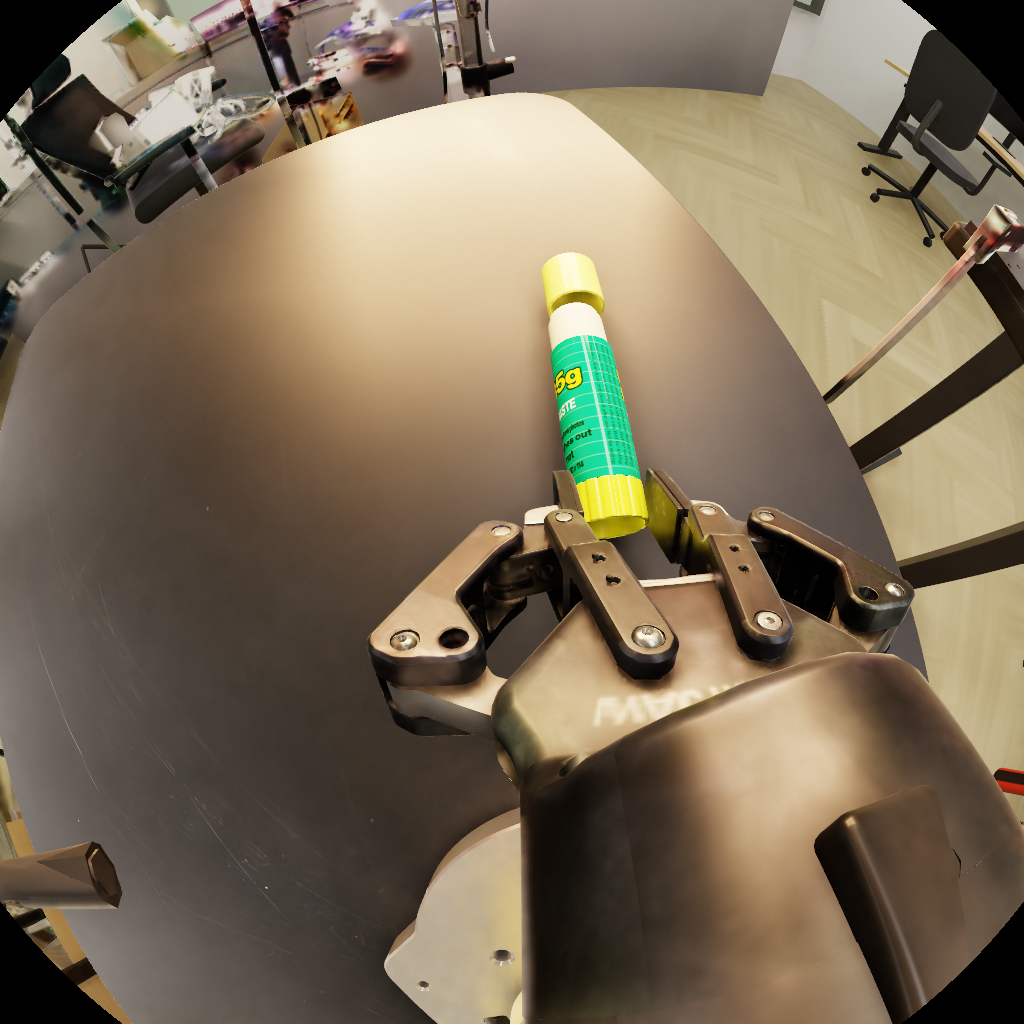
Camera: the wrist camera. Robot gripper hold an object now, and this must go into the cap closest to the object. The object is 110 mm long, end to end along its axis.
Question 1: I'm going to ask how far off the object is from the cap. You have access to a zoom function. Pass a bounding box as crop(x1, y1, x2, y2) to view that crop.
crop(390, 210, 690, 510)
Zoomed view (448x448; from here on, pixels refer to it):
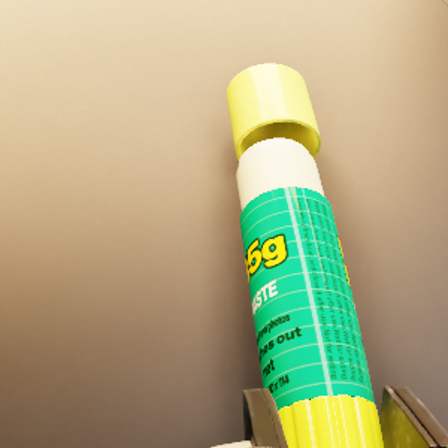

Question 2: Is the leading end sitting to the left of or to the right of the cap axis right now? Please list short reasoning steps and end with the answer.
Leading end at (274, 163), cap at (278, 148)
Gap along the axis ≈ 8.7 mm
Pushed straight in, it lands at (270, 144)
Its miss has a component of 7.1 px left
Scale that way ≈ 2.88 px/mm
Offset = 7.1 / 2.88 = 2.5 mm
=> Left

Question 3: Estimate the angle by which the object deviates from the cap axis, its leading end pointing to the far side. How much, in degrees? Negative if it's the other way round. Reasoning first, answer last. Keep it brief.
If it were straight, the object would be seen about 51° from end-on
It's seen about 47° from end-on
Its tail end leans 51 - 47 = 4° to the near side, so its leading end points to the far side
=> 4

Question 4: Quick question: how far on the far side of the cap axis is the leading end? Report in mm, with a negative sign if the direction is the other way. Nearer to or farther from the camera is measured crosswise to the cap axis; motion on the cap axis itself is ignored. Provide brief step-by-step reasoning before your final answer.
Leading end at (274, 163), cap at (278, 148)
Gap along the axis ≈ 8.7 mm
Pushed straight in, it lands at (270, 144)
Its miss has a component of 5.3 px to the near side
Scale that way ≈ 1.83 px/mm
Offset = 5.3 / 1.83 = 2.9 mm
=> -2.9
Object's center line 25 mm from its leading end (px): (286, 218)
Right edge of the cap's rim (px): (317, 141)
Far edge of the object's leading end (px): (279, 186)
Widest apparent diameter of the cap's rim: 79 px
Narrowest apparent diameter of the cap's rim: 50 px
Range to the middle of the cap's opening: 23.8 cm
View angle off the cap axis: 50°
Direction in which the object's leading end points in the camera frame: [-0.07, -0.94, 0.34]
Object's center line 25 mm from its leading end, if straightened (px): (286, 222)
